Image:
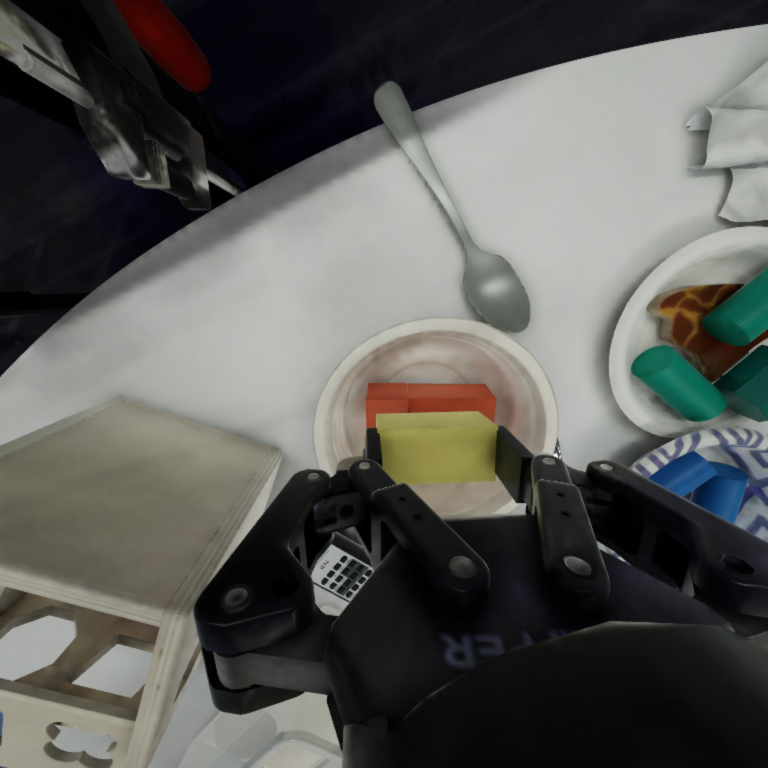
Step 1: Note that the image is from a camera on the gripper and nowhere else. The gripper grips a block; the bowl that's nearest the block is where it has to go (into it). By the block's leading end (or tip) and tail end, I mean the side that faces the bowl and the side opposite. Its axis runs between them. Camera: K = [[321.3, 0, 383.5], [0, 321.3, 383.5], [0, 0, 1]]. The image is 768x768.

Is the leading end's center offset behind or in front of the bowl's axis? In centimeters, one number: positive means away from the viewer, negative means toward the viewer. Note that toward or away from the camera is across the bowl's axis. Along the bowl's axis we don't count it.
-1.21

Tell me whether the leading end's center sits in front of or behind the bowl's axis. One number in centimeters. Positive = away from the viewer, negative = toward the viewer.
-1.21

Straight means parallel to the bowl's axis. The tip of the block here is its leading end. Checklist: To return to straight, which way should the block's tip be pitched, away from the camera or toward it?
The tip should be pitched 6° toward the camera.

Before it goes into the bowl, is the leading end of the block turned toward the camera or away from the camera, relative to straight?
away

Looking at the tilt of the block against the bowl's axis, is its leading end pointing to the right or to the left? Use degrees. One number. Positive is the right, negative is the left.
-5

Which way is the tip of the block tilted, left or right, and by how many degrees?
Left, 5 degrees
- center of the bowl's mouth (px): [435, 440]
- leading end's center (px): [427, 436]
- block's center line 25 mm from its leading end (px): [436, 453]
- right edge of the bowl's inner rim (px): [545, 409]
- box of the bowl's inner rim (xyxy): [325, 331, 546, 529]
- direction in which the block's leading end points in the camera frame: [-0.05, -0.18, 0.98]
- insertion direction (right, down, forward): [0.00, -0.30, 0.95]
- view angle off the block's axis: 22°
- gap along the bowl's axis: 1.43 cm
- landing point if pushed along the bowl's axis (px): [424, 425]
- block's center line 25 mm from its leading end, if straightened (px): [433, 458]
